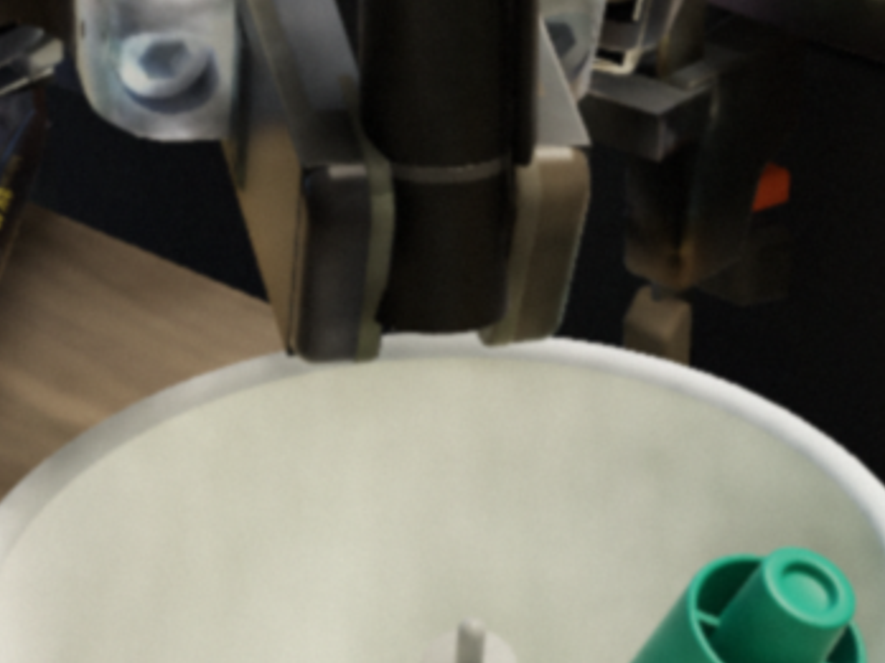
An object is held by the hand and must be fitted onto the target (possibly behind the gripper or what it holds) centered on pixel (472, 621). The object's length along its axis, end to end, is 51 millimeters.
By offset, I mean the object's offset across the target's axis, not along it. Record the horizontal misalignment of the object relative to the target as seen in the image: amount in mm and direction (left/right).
3 mm left

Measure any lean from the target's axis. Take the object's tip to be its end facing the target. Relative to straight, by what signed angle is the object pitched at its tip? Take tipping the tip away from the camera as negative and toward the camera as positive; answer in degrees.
+5°
